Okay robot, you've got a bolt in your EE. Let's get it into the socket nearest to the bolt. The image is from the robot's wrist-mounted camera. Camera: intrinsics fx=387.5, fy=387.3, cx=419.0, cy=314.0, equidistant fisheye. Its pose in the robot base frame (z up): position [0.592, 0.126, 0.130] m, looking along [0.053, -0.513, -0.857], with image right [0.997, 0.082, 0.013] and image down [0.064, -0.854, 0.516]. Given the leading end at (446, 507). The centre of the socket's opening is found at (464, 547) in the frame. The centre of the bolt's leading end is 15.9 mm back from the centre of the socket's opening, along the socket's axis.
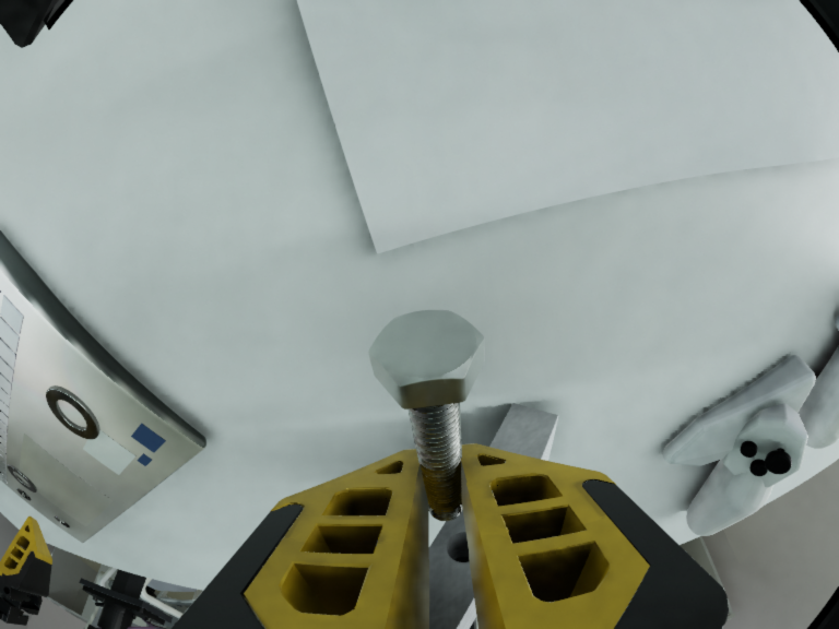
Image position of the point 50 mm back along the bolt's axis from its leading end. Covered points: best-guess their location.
(431, 390)
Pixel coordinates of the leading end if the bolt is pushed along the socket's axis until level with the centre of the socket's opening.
(448, 532)
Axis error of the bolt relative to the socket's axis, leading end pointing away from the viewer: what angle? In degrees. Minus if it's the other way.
+6.7
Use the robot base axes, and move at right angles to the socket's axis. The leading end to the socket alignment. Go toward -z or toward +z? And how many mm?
+z, 5 mm
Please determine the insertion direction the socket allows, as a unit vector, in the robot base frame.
[0.17, -0.99, 0.00]
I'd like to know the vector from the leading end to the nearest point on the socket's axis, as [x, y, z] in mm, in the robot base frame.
[4.4, 0.7, 5.5]
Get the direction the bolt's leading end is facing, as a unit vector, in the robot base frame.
[0.18, -0.98, -0.12]
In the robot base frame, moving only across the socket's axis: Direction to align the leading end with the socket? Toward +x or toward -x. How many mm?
+x, 4 mm
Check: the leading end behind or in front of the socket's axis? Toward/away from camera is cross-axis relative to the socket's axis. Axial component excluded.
behind
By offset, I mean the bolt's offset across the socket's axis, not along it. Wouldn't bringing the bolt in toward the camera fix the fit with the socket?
Yes
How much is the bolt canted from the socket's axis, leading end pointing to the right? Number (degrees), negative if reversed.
+0.7
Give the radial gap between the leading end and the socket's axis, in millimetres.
7 mm
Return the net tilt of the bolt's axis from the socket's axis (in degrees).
6.8°
